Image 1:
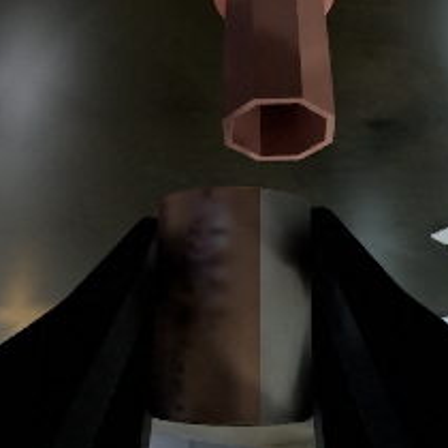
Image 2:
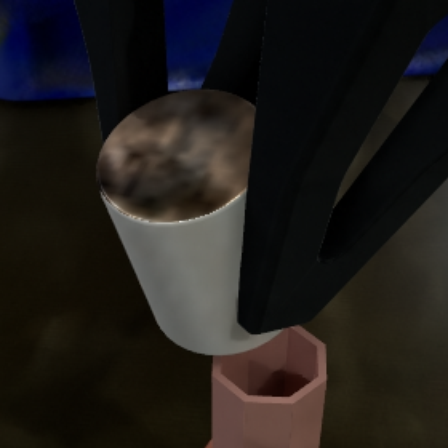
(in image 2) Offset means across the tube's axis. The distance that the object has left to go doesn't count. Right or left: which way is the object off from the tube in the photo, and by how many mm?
Left, 7 mm
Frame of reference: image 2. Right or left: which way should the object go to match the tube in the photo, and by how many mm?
Right, 7 mm
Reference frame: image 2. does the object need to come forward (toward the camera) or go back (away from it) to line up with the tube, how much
forward, 4 mm
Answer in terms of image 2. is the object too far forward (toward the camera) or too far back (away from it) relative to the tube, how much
too far back, 4 mm
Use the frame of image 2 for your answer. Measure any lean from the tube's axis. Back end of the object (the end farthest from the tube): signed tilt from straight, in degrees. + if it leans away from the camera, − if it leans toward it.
-10°
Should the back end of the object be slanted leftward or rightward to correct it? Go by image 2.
It should be slanted rightward.
